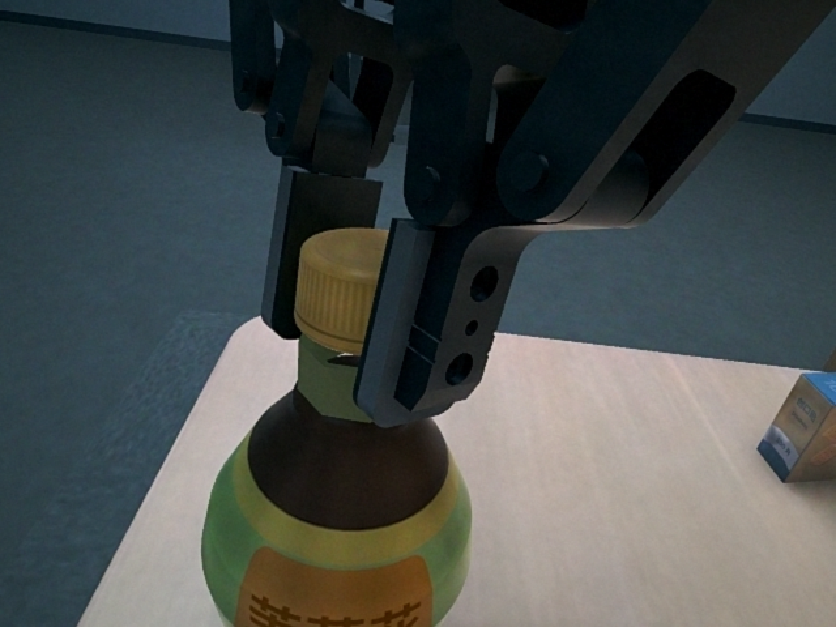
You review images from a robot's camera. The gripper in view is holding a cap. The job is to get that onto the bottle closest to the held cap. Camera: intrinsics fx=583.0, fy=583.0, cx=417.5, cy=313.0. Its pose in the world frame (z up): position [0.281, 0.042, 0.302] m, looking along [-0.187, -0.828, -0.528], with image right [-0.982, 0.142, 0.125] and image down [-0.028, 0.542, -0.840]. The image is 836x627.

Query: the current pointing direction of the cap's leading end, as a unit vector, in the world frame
[0.01, 0.12, -0.99]

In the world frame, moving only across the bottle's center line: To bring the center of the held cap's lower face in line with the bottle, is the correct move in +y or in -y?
-y

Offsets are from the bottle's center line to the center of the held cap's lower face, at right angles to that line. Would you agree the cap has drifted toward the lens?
Yes

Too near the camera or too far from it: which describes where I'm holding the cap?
Too near the camera.

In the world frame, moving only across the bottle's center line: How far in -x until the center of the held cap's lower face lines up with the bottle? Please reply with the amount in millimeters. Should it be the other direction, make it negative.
-1.9

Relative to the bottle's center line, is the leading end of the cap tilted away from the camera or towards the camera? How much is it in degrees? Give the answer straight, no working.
towards, 7 degrees

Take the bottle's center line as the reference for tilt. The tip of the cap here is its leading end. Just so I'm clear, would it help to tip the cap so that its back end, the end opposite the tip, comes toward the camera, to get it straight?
Yes

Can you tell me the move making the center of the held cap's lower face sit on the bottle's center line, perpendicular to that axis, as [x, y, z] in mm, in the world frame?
[1.9, -1.7, 0.0]

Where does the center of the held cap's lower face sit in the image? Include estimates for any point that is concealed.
(370, 322)

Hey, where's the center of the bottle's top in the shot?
(359, 337)

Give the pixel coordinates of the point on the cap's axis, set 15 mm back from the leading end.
(376, 255)

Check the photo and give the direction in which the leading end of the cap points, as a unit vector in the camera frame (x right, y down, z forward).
[-0.12, 0.90, 0.42]

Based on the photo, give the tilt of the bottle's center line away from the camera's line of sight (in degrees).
55 degrees

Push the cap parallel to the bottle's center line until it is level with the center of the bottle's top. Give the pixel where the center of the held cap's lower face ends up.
(368, 341)

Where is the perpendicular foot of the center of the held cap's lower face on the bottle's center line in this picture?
(361, 317)
